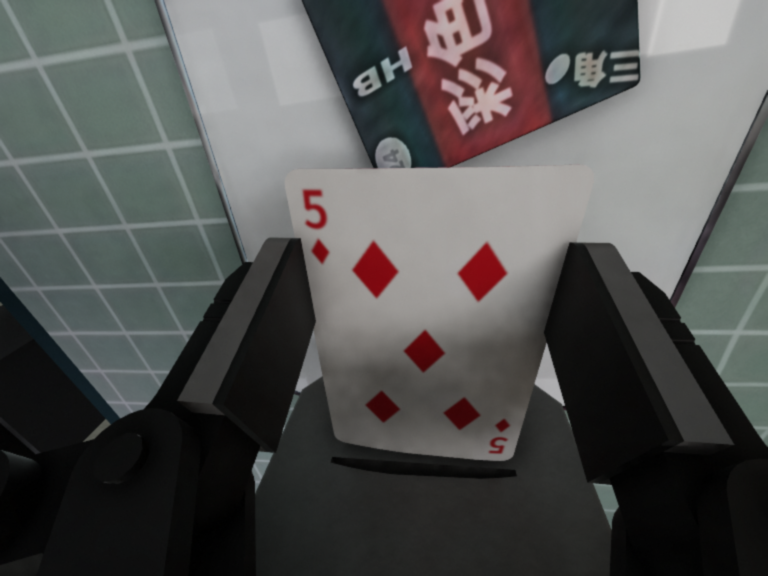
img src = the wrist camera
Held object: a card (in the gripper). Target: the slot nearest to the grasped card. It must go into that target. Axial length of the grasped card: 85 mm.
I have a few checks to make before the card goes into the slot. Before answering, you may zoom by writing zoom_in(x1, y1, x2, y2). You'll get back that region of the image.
zoom_in(230, 110, 670, 550)
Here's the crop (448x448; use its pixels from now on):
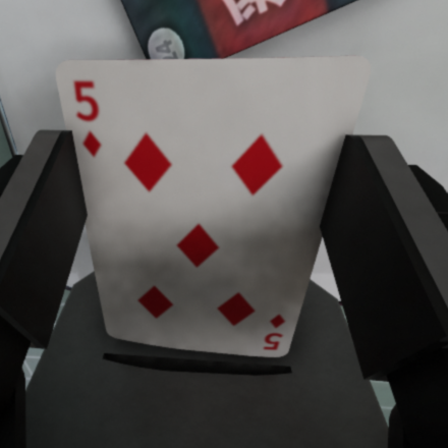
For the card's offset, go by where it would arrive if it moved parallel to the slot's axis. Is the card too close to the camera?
No.
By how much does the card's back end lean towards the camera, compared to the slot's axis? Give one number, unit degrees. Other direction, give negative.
0
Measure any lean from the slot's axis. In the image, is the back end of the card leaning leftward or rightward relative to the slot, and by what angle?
Rightward, 3°
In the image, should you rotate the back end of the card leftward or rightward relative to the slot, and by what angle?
Leftward, 3°
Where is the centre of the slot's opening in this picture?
(193, 366)
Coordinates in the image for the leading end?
(193, 348)
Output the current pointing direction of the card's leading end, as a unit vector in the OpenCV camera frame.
[0.03, 0.85, 0.52]
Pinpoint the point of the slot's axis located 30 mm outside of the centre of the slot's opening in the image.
(189, 301)
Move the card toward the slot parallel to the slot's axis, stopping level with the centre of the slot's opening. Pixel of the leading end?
(193, 355)
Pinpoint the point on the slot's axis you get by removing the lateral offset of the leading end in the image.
(192, 358)
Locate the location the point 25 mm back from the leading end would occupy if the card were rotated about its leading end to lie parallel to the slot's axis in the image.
(190, 294)
